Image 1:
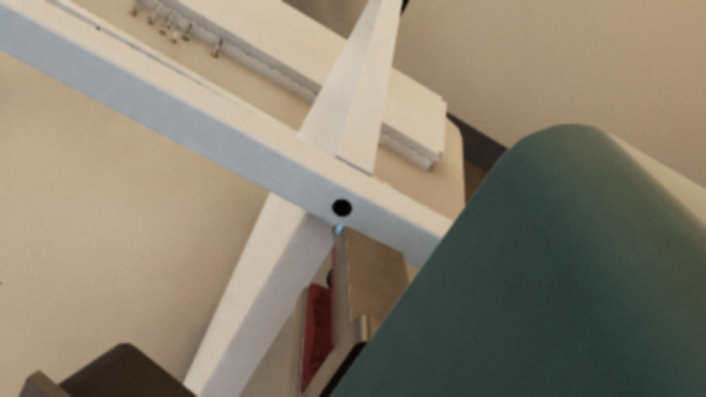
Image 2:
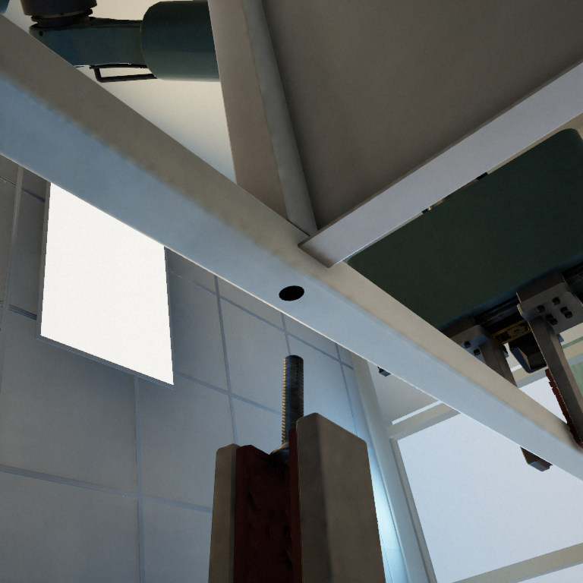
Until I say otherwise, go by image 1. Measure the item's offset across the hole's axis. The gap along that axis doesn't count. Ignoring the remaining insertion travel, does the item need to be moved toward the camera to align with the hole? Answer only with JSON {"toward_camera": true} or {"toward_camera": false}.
{"toward_camera": false}
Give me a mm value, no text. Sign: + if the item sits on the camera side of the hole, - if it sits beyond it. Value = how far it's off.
3
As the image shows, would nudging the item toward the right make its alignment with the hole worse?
Yes
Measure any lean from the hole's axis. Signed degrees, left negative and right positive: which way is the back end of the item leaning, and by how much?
+10°
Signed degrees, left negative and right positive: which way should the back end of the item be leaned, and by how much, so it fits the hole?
-10°
